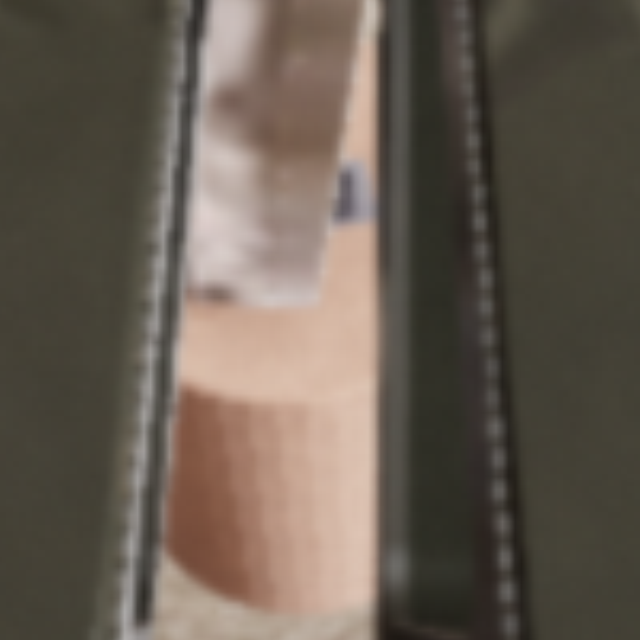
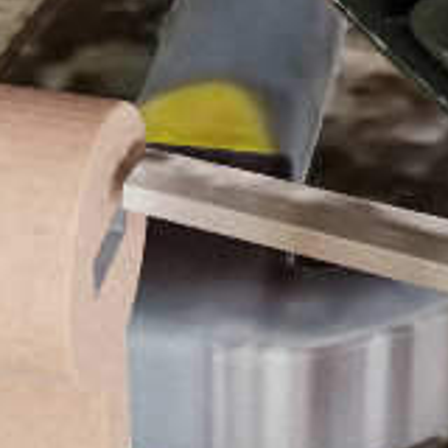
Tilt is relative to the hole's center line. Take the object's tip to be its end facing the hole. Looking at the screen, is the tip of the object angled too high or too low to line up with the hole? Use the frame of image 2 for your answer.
Too high
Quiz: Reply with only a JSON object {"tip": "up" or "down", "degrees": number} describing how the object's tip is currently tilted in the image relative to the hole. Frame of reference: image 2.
{"tip": "up", "degrees": 5.8}
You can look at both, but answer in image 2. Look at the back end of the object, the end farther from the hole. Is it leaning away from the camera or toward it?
Toward it
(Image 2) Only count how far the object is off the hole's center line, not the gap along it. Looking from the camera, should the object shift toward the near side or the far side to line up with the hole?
Far side
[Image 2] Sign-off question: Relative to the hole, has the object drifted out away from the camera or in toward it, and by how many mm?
In toward the camera, 3.0 mm
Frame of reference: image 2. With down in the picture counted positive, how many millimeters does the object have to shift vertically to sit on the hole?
9.2 mm
